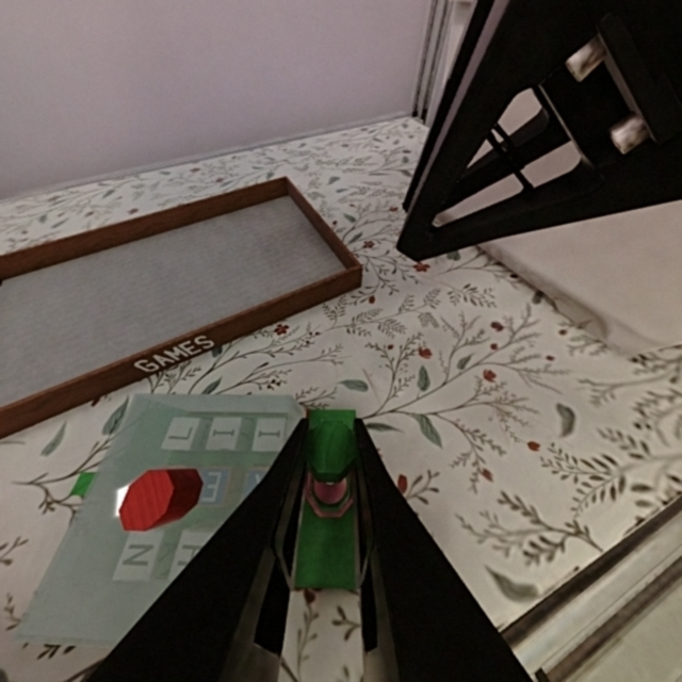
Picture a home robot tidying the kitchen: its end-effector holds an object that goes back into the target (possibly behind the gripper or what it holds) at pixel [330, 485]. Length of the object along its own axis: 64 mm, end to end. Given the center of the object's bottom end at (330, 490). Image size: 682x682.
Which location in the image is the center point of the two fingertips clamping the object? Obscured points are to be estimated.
(331, 429)
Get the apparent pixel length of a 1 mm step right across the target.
1.5
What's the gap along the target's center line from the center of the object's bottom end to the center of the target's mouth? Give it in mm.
Can't tell exactly when looking along the axis: roughly 1 to 19 mm. A side view would settle it.
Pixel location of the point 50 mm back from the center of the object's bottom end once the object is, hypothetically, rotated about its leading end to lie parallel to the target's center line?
(320, 505)
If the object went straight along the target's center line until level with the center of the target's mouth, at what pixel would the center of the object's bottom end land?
(331, 489)
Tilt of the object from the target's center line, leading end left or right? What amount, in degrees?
left, 4 deg
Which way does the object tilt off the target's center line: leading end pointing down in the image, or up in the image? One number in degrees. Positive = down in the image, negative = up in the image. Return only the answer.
20
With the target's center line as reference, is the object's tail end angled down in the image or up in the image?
up
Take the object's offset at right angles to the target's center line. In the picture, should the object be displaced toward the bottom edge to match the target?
No
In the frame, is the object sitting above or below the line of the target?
Below
